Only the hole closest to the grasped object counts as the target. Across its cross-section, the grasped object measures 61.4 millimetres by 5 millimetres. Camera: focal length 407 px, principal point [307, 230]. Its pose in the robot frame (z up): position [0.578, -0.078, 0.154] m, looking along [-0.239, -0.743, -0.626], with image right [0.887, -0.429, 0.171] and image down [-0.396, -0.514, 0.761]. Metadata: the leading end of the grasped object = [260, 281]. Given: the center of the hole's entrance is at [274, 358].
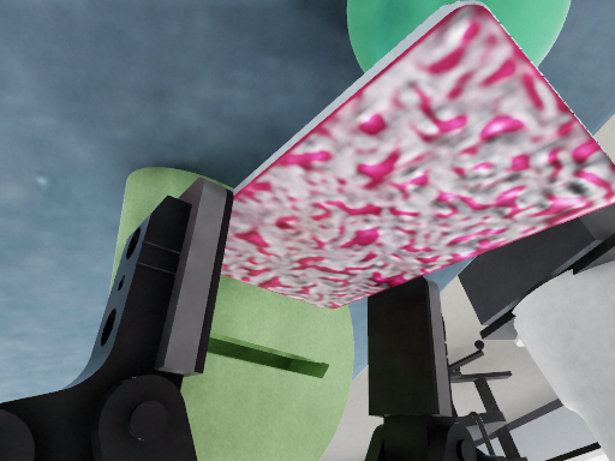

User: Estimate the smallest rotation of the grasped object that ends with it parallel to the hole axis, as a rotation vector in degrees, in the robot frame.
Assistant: [8, -12, -8]

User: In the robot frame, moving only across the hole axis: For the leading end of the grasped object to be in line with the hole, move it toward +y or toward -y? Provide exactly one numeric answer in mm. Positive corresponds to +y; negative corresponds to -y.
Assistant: -32.1

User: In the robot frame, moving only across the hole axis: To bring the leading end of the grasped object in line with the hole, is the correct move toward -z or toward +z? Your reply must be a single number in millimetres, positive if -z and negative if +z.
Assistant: -17.1

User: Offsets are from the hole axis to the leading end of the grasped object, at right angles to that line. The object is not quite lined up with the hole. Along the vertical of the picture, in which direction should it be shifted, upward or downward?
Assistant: Downward

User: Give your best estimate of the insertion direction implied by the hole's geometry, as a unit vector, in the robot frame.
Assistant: [-0.85, -0.25, -0.47]

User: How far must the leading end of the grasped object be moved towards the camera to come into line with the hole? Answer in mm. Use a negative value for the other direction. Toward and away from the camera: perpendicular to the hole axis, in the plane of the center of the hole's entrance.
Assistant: -27.0

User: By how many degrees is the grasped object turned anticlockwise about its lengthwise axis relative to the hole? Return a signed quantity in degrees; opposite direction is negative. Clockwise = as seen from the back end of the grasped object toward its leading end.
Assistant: -0.3

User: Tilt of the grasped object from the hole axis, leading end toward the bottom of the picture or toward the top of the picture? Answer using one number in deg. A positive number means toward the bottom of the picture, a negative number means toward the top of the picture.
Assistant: 15.5

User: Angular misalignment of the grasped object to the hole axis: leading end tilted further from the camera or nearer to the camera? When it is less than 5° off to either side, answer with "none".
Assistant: further

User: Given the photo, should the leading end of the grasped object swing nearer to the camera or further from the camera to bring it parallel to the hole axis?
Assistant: nearer

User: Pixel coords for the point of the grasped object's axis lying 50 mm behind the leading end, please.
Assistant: [386, 213]

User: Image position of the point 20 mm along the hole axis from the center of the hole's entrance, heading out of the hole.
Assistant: [313, 364]

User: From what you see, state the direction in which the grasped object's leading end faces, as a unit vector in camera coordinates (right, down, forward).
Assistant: [-0.64, 0.39, 0.66]

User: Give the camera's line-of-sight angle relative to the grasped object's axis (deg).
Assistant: 39.1°

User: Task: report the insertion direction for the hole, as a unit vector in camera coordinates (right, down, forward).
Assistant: [-0.72, 0.11, 0.68]

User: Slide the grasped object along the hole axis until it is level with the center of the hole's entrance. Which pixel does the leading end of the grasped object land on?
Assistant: [221, 283]

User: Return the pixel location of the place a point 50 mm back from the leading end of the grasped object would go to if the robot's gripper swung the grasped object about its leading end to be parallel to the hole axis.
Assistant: [406, 276]
